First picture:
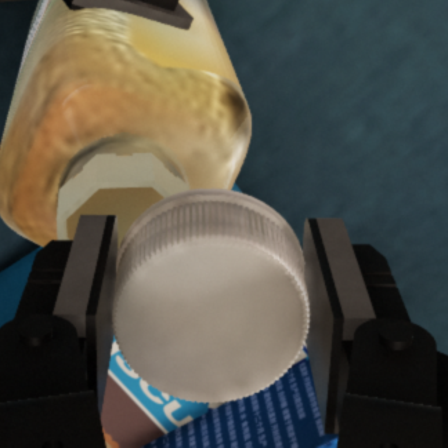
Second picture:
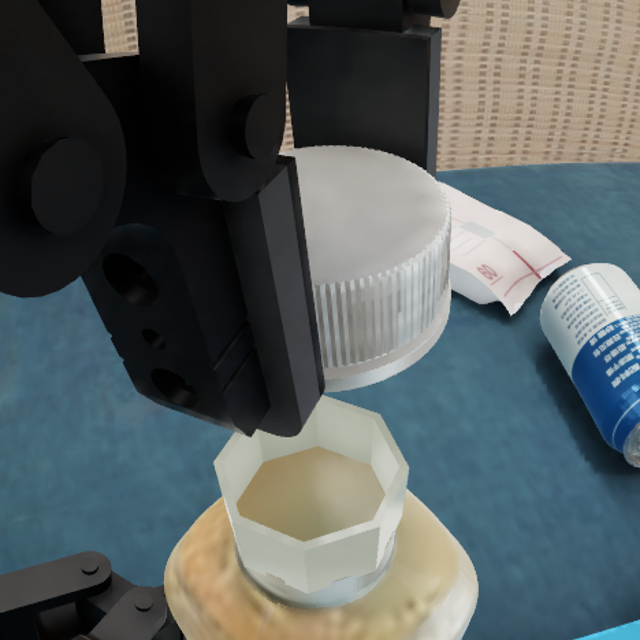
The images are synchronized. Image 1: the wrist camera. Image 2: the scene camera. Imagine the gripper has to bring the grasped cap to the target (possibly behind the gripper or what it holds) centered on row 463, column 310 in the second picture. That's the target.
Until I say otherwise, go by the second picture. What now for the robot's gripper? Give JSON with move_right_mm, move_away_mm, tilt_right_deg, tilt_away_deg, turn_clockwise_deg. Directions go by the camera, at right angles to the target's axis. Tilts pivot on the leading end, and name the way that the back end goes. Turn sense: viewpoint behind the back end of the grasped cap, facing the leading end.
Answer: {"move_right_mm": -3.7, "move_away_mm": -15.4, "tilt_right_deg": 3, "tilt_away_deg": 4, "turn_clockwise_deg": 0}
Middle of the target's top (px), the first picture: (127, 242)
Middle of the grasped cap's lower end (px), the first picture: (209, 273)
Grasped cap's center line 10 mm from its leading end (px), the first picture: (210, 300)
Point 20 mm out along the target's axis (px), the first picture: (130, 293)
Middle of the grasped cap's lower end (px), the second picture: (327, 300)
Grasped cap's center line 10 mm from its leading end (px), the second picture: (322, 248)
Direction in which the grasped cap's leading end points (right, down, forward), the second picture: [0.06, 0.52, 0.85]
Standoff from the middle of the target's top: 20.2 mm
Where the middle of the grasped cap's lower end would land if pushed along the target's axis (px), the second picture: (329, 392)
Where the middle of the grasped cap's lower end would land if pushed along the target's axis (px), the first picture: (199, 223)
